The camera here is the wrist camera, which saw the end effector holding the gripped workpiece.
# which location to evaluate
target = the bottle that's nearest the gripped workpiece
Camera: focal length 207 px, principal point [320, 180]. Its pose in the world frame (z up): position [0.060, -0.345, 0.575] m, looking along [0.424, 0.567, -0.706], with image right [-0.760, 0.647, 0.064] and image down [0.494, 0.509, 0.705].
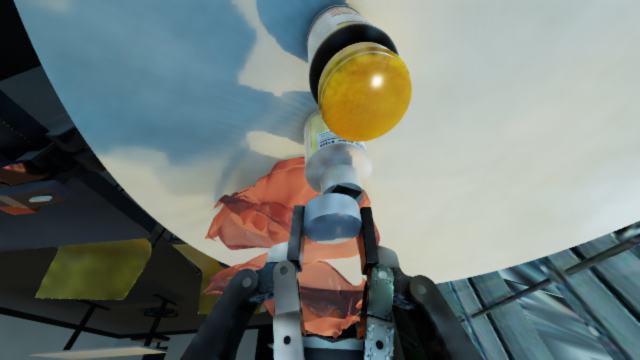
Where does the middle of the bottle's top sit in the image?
[342, 197]

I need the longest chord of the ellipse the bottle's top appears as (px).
42

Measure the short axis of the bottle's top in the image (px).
27

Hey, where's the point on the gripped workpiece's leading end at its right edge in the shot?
[358, 207]

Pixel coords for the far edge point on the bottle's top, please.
[344, 209]

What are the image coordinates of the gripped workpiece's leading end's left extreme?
[303, 214]

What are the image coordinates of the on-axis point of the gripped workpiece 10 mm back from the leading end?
[332, 223]

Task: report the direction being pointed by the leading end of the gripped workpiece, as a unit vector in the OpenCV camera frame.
[-0.06, -0.72, 0.69]

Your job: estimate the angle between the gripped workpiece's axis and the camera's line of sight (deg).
55

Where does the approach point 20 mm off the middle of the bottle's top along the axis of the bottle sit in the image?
[347, 219]

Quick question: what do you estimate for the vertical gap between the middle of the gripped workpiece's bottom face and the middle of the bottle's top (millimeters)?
10.3

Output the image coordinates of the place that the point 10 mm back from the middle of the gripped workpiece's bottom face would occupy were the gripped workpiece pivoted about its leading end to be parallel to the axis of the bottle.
[332, 223]

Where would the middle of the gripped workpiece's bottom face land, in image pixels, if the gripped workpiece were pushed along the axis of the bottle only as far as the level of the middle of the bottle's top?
[329, 199]

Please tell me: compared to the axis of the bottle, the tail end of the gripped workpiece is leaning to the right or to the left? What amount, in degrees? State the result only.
1 degree left

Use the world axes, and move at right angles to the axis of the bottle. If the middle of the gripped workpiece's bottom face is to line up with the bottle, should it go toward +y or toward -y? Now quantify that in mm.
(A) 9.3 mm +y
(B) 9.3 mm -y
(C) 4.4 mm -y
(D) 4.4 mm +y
D

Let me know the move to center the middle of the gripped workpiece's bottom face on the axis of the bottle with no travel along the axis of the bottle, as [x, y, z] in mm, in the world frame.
[-9.2, 4.4, 0.0]

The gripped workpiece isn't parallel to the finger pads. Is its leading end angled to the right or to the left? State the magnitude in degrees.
6 degrees left

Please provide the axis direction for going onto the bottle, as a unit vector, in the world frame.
[0.00, 0.00, -1.00]

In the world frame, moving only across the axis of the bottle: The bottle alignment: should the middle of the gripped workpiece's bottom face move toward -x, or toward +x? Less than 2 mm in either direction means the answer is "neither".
-x
